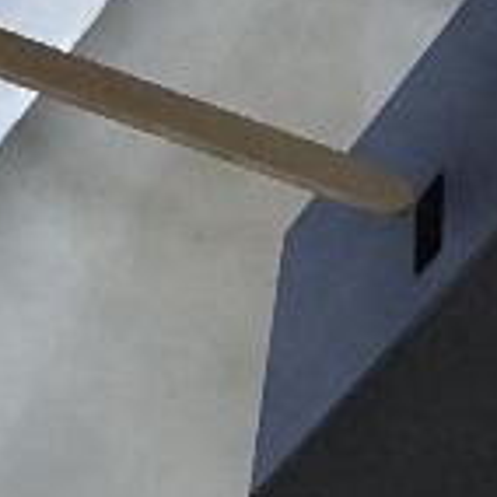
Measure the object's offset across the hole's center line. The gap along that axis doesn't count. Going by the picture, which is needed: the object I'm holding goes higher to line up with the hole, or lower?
lower
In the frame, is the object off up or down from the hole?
up
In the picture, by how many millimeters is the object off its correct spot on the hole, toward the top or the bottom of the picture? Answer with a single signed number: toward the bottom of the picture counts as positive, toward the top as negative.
-1.1 mm
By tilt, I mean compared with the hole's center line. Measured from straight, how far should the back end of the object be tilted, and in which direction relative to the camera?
9°, toward the camera
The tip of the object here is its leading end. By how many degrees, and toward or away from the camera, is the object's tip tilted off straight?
9 degrees, toward the camera.
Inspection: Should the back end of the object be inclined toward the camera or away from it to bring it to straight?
The back end should be inclined 9° toward the camera.
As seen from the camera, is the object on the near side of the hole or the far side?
far
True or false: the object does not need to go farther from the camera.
True
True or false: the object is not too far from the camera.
False
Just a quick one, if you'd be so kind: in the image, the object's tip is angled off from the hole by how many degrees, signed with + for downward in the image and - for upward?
-4°
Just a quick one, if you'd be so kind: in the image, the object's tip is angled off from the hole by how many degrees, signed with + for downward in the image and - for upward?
-4°
